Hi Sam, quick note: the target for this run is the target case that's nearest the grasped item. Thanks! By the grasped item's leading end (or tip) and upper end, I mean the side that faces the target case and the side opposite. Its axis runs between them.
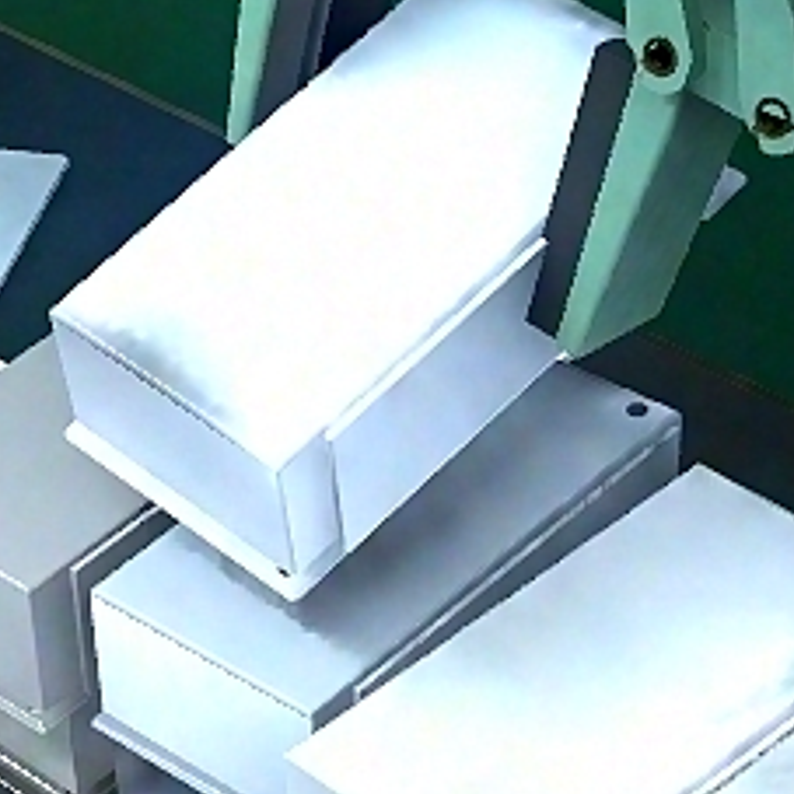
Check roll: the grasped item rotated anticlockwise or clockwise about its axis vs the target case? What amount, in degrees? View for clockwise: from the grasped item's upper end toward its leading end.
3 degrees clockwise

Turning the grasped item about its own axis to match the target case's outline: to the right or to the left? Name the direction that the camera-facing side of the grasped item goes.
right

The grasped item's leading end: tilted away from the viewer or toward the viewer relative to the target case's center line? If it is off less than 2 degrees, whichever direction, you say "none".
away

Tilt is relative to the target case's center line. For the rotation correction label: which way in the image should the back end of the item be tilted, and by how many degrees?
Right, 3°

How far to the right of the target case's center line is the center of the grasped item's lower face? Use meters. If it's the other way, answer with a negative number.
0.0017

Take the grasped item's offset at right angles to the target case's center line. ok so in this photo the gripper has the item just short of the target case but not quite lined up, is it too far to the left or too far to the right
too far to the right

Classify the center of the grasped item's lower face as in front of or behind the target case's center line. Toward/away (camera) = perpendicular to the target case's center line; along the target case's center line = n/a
behind

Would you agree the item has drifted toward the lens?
No

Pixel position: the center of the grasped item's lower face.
(403, 308)

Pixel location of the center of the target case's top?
(395, 500)

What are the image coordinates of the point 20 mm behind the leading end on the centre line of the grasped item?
(396, 231)

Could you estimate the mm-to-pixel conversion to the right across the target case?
5.8

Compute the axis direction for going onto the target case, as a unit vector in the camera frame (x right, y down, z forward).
[0.15, 0.72, 0.68]

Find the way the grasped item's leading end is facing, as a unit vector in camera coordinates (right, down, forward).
[0.24, 0.52, 0.82]

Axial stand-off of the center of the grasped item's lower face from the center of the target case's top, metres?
0.0364 m

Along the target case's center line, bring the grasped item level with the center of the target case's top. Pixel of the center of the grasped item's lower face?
(405, 474)
